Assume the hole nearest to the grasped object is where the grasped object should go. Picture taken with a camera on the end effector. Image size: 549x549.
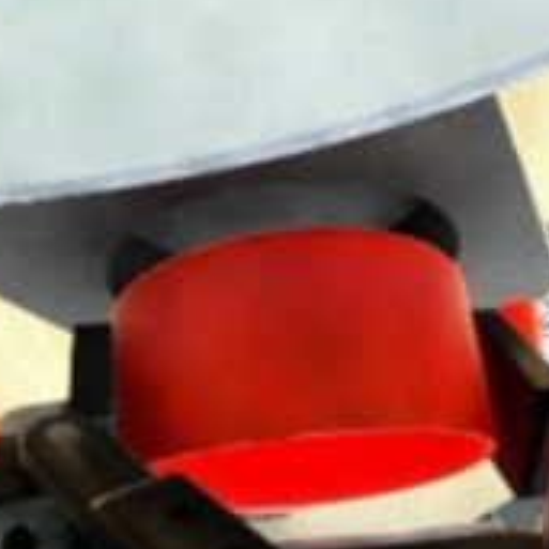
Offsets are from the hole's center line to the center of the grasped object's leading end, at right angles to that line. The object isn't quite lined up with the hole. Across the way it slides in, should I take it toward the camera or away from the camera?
away
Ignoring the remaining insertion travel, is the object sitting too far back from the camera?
No.
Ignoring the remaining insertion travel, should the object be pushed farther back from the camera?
Yes.
